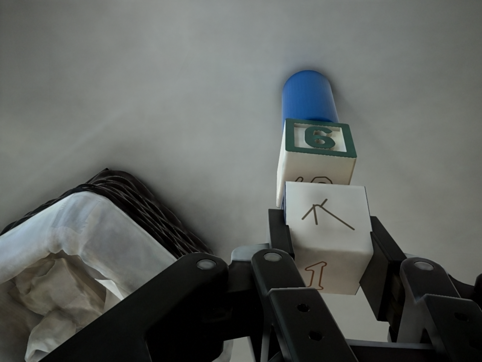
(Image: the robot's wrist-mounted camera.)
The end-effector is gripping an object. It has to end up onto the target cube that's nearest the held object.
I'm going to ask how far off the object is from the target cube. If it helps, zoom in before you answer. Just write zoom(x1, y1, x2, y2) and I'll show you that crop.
zoom(190, 70, 400, 280)
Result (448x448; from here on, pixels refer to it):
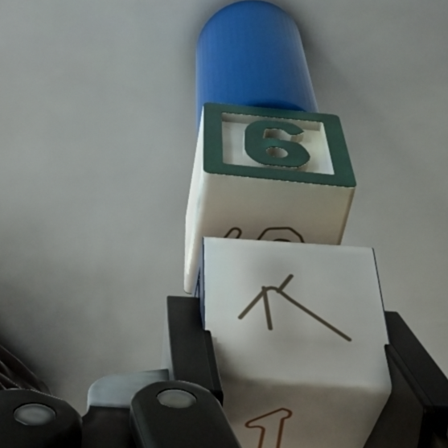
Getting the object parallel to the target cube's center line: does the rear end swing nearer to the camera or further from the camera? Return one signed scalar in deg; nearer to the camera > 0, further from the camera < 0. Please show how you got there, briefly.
If it were straight, the object would be seen about 39° from end-on
It's seen about 51° from end-on
Its rear end leans 51 - 39 = 12° further from the camera, so its leading end points nearer to the camera
Answer: 12
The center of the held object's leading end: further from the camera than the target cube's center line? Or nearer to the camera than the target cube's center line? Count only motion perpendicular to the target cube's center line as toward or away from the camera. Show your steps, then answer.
Leading end at [272, 292], target cube at [266, 243]
Gap along the axis ≈ 13.6 mm
Pushed straight on, it lands at [268, 250]
Its miss has a component of 6.6 px further from the camera
Scale that way ≈ 4.02 px/mm
Offset = 6.6 / 4.02 = 1.6 mm
Answer: Further
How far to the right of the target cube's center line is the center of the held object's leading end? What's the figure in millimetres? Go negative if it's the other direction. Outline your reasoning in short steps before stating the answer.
Leading end at [272, 292], target cube at [266, 243]
Gap along the axis ≈ 13.6 mm
Pushed straight on, it lands at [268, 250]
Its miss has a component of 0.9 px to the right
Scale that way ≈ 5.06 px/mm
Offset = 0.9 / 5.06 = 0.2 mm
Answer: 0.2
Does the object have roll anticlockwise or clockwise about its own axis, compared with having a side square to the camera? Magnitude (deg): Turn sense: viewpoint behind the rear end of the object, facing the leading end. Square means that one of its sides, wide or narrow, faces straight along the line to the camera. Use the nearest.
Clockwise, 14°
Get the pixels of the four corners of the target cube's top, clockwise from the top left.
[202, 171], [358, 187], [325, 309], [183, 294]
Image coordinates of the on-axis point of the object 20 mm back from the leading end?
[281, 382]
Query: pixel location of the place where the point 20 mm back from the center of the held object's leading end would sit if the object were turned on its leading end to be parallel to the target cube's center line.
[280, 366]
